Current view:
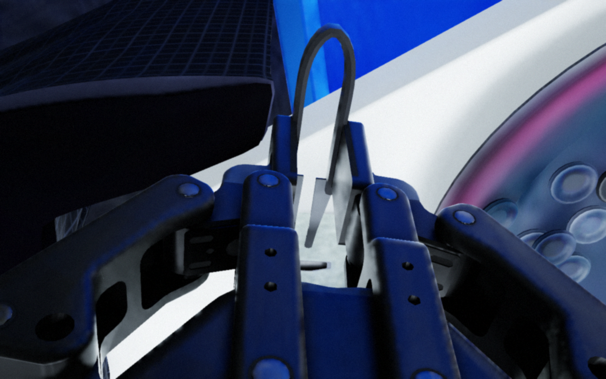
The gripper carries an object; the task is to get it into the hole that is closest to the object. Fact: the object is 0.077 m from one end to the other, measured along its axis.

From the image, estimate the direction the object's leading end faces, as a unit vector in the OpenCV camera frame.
[-0.14, 0.87, 0.48]

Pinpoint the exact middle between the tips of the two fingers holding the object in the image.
[314, 143]

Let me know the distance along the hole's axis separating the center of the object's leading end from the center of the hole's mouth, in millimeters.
10.3

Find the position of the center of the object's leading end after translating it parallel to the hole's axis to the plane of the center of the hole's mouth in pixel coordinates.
[298, 268]

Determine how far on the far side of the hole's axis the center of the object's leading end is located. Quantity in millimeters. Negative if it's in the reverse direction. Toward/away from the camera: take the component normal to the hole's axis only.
-1.4

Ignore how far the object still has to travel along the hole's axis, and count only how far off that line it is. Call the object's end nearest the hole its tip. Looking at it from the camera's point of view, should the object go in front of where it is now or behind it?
behind

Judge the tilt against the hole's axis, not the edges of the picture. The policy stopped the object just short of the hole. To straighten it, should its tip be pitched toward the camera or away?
Its tip should be pitched away from the camera.

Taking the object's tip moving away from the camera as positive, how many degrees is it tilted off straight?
-3°

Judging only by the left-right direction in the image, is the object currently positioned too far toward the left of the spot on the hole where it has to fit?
Yes

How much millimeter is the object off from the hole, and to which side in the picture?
1.9 mm to the left

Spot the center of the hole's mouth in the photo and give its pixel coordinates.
[303, 265]

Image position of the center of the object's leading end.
[298, 245]

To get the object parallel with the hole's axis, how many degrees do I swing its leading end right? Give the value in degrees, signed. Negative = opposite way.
7

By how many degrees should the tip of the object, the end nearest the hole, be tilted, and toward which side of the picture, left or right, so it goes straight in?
7° to the right

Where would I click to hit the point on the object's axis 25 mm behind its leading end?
[308, 184]

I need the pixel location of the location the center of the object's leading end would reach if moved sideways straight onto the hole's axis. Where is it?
[303, 243]
